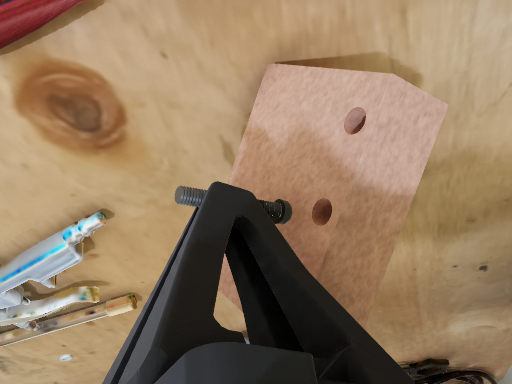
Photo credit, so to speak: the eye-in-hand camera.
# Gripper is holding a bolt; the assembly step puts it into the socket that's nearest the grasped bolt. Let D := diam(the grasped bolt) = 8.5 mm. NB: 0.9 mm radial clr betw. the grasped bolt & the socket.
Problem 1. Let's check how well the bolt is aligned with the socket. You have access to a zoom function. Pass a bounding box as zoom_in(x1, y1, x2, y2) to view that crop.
zoom_in(220, 170, 340, 290)
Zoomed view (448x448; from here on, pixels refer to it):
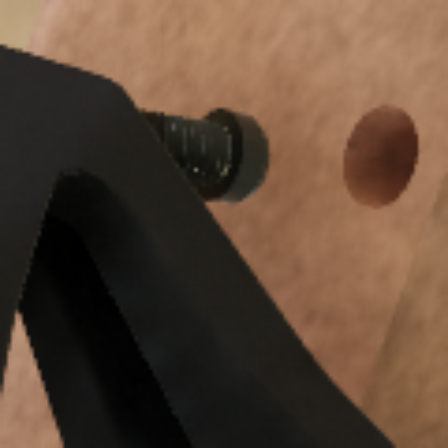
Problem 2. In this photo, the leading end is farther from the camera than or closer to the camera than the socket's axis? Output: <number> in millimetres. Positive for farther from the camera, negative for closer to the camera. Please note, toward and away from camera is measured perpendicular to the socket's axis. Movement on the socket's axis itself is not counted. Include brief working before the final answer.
Leading end at [249, 160], socket at [380, 156]
Gap along the axis ≈ 16.9 mm
Pushed straight in, it lands at [380, 194]
Its miss has a component of 10.1 px closer to the camera
Scale that way ≈ 7.04 px/mm
Offset = 10.1 / 7.04 = 1.4 mm
Answer: -1.4
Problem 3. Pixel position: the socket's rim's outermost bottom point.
[366, 207]
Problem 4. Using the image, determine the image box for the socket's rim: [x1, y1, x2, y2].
[343, 104, 418, 208]
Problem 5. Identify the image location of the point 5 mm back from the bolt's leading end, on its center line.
[206, 153]
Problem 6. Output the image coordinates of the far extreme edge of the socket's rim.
[345, 147]
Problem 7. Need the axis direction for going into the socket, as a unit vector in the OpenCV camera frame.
[0.79, 0.22, 0.57]
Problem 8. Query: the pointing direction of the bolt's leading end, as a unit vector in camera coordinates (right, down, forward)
[0.83, 0.16, 0.53]
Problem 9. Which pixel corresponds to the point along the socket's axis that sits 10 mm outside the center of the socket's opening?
[305, 135]
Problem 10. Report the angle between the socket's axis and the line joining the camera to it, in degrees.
47
